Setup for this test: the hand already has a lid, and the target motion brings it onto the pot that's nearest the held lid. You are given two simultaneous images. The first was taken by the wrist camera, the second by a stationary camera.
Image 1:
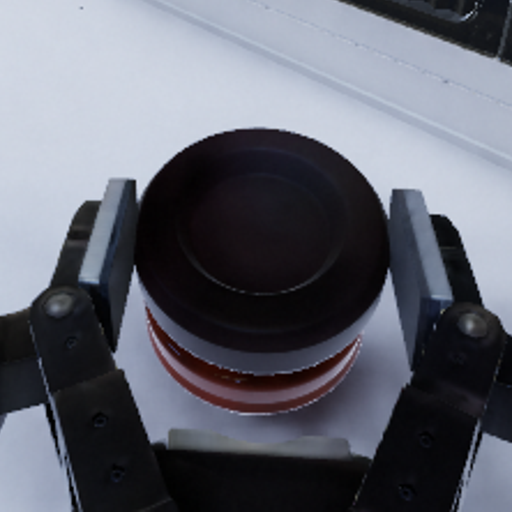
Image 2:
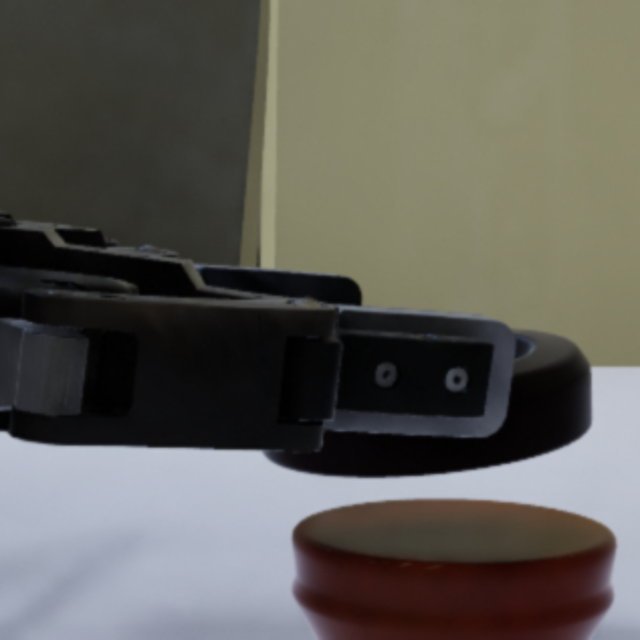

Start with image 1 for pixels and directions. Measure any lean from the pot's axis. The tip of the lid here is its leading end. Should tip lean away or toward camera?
toward
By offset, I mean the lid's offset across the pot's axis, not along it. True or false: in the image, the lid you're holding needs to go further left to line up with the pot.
True
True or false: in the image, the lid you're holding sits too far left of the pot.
False
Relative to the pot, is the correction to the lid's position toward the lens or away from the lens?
Away from the lens
